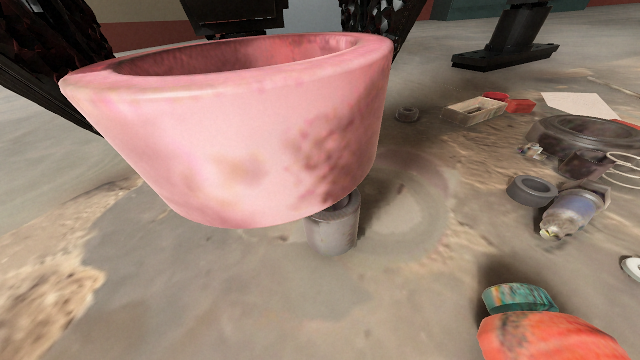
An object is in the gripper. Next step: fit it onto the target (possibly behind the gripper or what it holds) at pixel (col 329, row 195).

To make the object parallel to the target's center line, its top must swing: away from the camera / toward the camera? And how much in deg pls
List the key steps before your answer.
If it were straight, the object would be seen about 61° from end-on
It's seen about 60° from end-on
Its top leans 61 - 60 = 1° toward the camera, so its bottom points away from the camera
So: Away, 1°
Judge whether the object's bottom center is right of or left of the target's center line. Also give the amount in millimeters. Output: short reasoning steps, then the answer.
Bottom at (274, 145), target at (329, 195)
Gap along the axis ≈ 26.1 mm
Pushed straight on, it lands at (288, 195)
Its miss has a component of 40.8 px left
Scale that way ≈ 2.24 px/mm
Offset = 40.8 / 2.24 = 18.2 mm
So: Left, 18.2 mm
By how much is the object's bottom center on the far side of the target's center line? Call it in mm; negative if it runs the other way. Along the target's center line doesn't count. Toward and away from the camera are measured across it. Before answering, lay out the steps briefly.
Bottom at (274, 145), target at (329, 195)
Gap along the axis ≈ 26.1 mm
Pushed straight on, it lands at (288, 195)
Its miss has a component of 6.5 px away from the camera
Scale that way ≈ 1.6 px/mm
Offset = 6.5 / 1.6 = 4.1 mm
So: +4.1
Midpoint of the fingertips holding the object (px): (264, 110)
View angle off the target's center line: 44°
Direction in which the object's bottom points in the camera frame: [0.06, 0.74, 0.67]
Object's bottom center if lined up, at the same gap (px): (326, 143)
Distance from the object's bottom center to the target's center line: 18.6 mm
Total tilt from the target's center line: 1°
